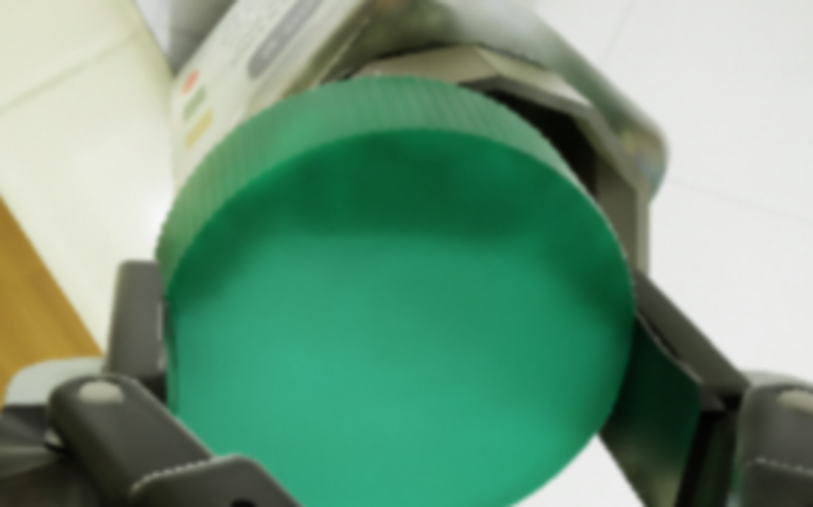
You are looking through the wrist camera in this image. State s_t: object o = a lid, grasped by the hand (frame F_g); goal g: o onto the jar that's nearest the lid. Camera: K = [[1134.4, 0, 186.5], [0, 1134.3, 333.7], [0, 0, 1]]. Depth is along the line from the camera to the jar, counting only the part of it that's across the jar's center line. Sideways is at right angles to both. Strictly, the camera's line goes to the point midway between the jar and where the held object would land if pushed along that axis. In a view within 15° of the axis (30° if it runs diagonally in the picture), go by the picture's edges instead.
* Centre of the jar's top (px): (461, 267)
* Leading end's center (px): (369, 289)
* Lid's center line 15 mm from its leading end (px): (386, 338)
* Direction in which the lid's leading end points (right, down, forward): [-0.03, -0.50, 0.87]
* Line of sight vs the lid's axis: 29.3°
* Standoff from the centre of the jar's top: 4.7 mm
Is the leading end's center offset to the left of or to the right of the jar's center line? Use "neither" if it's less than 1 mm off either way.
Left
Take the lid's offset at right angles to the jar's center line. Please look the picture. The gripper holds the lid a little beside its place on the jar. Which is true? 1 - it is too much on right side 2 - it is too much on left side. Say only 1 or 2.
2
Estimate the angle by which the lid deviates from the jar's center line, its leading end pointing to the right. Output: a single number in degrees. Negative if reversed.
1.0
